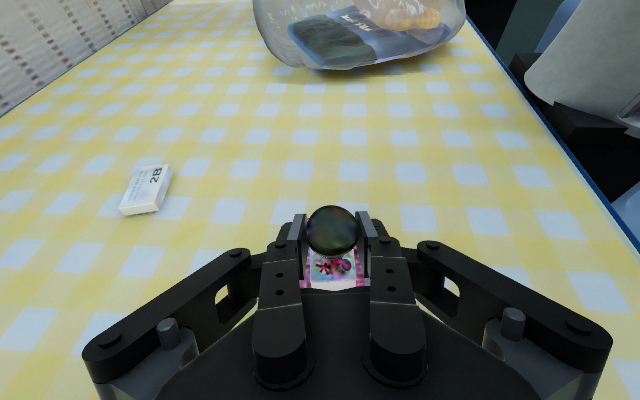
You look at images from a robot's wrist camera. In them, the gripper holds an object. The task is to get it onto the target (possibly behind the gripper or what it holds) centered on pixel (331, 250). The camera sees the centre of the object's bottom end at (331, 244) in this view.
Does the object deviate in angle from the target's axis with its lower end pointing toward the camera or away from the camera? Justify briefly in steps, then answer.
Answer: Lower end at (331, 244)
20 mm back along its center line: (331, 232)
If it were straight, that would be at (331, 227)
The difference has a component of 5.4 px toward the camera
At about 1.45 px/mm, that's 5.4 / 1.45 = 3.7 mm
Its top leans asin(3.7 / 20) = 11° that way, so its lower end points away from the camera
Answer: away

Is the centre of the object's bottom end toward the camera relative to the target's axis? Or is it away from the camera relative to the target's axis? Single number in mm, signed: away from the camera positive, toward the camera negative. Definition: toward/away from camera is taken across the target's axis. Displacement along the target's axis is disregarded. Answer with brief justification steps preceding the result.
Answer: Lower end at (331, 244), target at (331, 250)
Gap along the axis ≈ 12.2 mm
Pushed straight on, it lands at (331, 253)
Its miss has a component of 2.4 px toward the camera
Scale that way ≈ 1.31 px/mm
Offset = 2.4 / 1.31 = 1.8 mm
Answer: -1.8

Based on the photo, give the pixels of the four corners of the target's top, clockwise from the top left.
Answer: (309, 226), (350, 224), (357, 279), (309, 281)

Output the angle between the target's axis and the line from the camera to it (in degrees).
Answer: 28°

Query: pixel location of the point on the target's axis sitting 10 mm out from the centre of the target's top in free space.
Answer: (331, 243)

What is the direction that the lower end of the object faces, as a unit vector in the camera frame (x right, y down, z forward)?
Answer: [0.05, 0.48, 0.88]

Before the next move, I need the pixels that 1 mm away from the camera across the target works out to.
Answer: 1.3
